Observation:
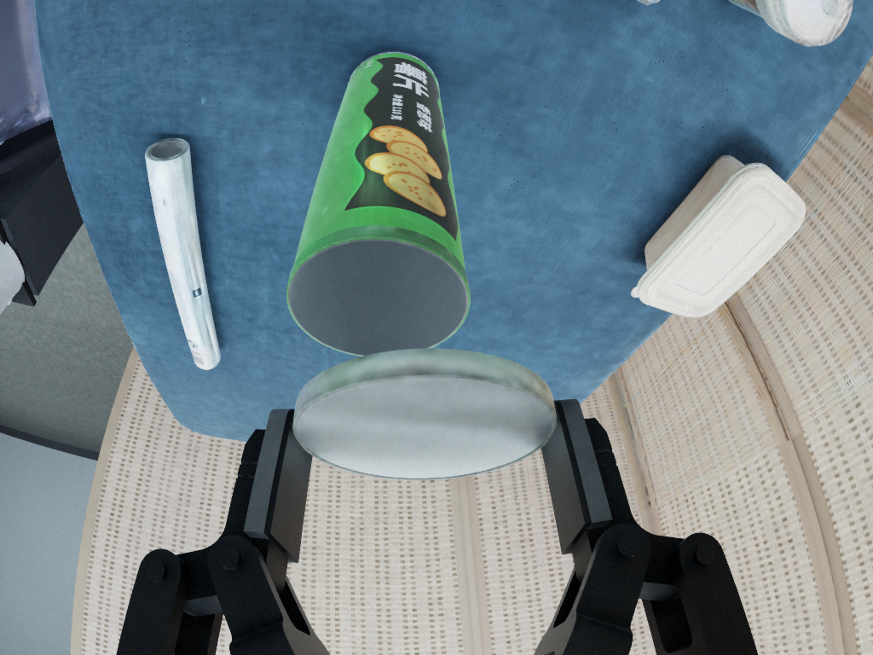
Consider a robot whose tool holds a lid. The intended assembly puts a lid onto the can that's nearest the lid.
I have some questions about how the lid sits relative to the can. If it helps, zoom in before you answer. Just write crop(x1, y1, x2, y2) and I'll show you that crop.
crop(260, 40, 740, 520)
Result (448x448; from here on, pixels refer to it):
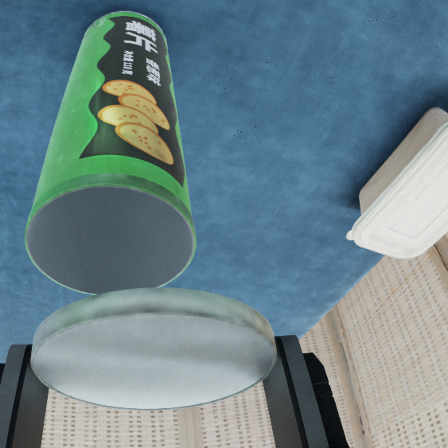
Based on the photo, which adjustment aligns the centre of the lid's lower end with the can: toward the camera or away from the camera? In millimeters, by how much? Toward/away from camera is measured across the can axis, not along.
13.8 mm away
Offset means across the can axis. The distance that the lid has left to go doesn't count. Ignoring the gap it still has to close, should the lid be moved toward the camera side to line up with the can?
No
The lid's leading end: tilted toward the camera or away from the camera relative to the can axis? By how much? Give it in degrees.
0°
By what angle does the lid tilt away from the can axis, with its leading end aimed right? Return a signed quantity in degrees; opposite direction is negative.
1
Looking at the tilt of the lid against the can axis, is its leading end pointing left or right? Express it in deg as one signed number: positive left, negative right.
-1
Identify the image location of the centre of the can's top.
[109, 249]
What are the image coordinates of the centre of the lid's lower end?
[153, 354]
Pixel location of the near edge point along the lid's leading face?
[162, 286]
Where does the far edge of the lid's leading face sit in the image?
[148, 393]
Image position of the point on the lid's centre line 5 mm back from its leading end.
[154, 370]
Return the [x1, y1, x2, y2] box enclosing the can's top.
[23, 184, 196, 296]
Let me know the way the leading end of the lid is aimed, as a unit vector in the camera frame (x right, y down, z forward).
[-0.04, -0.80, 0.60]
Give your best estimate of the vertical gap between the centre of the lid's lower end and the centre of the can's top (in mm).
50.7
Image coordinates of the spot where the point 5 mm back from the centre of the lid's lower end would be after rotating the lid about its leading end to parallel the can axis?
[154, 370]
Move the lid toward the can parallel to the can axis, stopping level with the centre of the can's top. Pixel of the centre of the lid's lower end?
[148, 225]
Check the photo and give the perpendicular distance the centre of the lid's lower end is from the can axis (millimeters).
20.1
